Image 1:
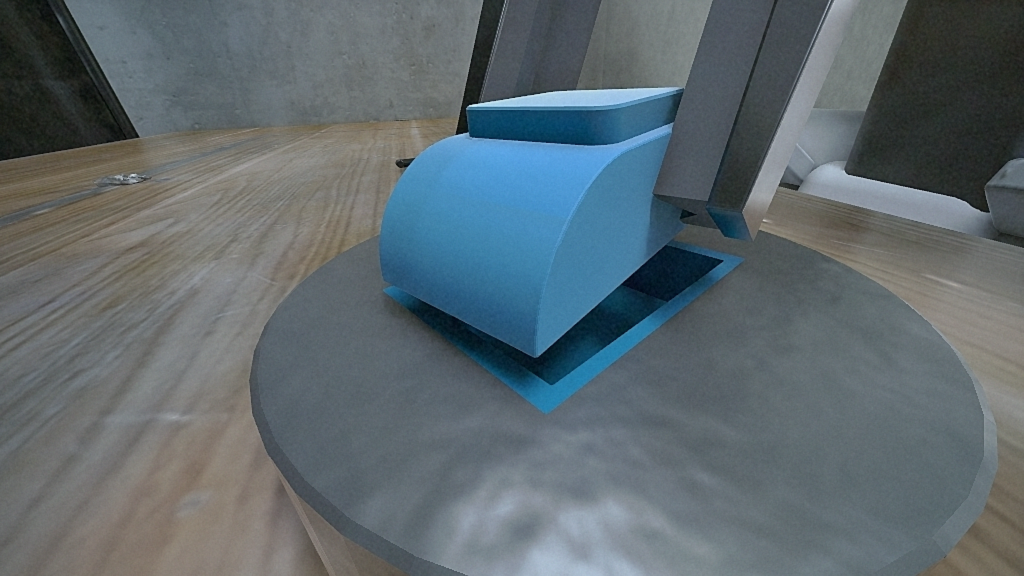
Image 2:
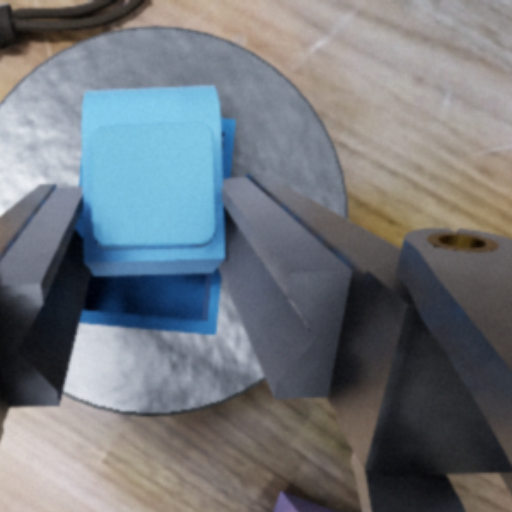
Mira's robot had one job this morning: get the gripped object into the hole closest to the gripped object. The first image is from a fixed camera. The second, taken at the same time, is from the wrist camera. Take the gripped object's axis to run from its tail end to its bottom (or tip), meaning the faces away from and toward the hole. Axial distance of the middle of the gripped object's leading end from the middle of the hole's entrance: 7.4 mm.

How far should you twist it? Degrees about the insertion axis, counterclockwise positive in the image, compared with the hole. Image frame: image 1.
-6

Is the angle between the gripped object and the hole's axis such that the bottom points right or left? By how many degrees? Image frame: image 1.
2° right

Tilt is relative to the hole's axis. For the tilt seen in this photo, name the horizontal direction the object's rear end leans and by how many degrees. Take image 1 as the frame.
Left, 2°

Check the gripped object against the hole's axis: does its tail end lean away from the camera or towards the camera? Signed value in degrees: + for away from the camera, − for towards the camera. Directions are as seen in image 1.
-3

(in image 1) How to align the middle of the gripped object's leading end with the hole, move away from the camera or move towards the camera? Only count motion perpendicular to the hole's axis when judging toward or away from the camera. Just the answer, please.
Away

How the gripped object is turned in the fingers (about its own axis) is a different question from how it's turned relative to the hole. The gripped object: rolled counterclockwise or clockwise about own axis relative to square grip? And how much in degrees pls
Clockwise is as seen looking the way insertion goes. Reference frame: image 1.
1° clockwise
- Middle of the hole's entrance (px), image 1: (572, 273)
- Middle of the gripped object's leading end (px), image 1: (548, 250)
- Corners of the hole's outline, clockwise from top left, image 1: (407, 287), (582, 222), (724, 260), (551, 386)
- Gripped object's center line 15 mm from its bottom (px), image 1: (546, 163)
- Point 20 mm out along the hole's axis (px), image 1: (578, 170)
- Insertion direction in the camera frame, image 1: [0.03, 0.88, 0.47]
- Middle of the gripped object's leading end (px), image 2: (151, 186)
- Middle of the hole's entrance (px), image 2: (150, 221)
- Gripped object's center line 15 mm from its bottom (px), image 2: (151, 163)
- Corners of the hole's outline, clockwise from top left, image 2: (93, 123), (224, 132), (207, 320), (77, 309)
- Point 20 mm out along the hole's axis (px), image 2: (150, 203)
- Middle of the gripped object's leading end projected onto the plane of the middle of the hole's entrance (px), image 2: (150, 194)
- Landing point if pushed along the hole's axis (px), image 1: (548, 287)
